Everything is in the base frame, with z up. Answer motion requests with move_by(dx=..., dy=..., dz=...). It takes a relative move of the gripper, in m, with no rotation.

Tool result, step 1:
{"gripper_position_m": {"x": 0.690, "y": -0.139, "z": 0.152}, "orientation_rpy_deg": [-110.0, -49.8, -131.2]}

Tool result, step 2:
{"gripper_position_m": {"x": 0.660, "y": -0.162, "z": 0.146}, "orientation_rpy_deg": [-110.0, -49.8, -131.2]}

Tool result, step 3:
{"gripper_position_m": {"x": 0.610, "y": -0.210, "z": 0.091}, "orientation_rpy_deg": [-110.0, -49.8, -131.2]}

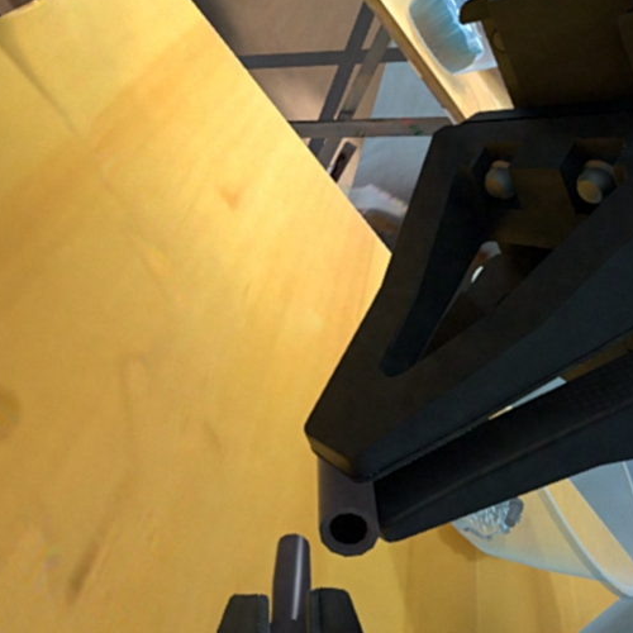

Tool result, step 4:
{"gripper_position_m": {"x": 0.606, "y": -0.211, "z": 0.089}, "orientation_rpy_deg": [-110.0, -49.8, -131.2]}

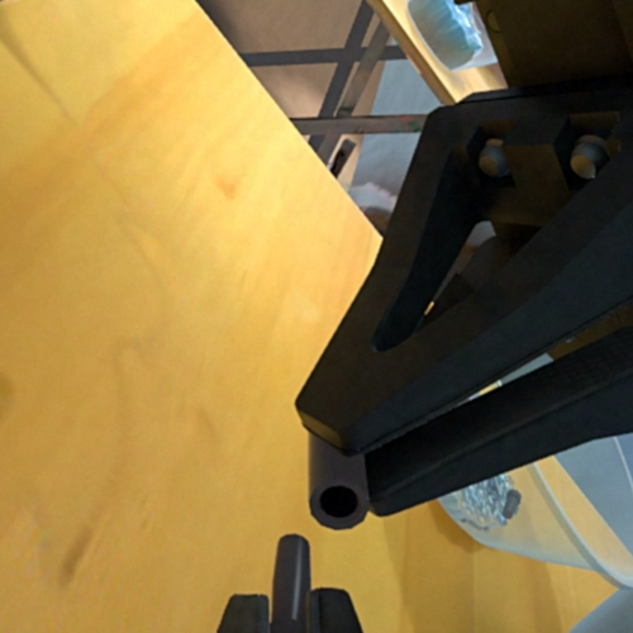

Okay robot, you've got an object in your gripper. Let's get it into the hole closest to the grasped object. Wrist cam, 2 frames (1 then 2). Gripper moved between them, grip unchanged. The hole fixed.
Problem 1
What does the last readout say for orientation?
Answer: [-110.0, -49.8, -131.2]
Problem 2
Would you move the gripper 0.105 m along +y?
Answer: move_by(dx=0.000, dy=0.105, dz=0.000)
